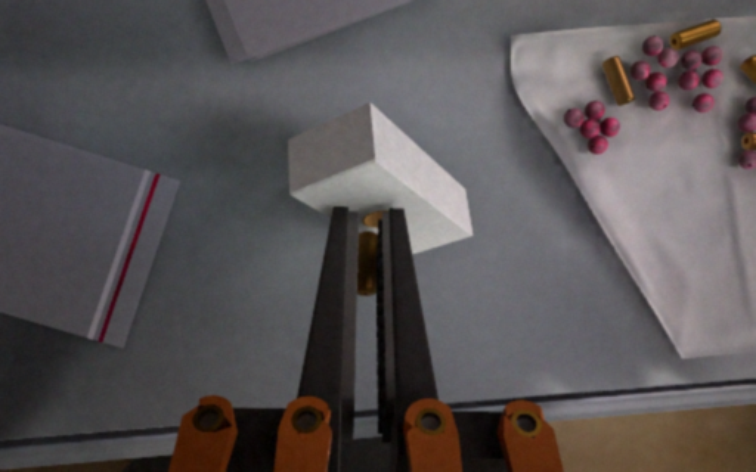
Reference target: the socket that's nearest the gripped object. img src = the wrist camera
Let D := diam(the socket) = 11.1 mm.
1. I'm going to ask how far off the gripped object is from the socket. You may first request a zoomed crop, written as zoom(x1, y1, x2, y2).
zoom(270, 190, 420, 340)
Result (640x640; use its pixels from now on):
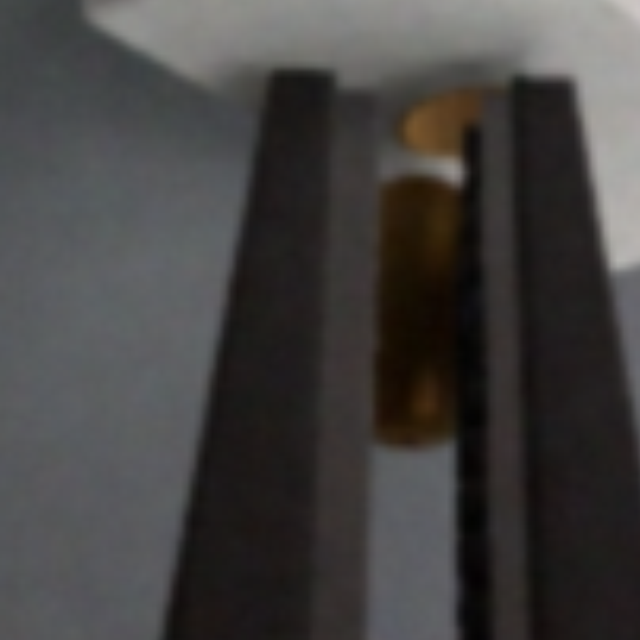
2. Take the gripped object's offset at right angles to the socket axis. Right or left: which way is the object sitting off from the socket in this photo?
left
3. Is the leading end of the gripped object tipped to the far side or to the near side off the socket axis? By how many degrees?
Near side, 4°
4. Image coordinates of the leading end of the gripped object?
(421, 188)
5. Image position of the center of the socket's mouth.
(480, 123)
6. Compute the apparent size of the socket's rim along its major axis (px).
151 px
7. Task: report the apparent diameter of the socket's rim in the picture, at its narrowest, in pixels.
66 px
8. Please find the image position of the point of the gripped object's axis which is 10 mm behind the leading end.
(413, 315)
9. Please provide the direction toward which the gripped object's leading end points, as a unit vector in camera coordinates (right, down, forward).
[0.06, -0.94, 0.34]
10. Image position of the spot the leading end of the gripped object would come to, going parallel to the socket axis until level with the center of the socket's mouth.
(418, 145)
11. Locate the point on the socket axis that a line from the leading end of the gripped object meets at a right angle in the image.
(484, 166)
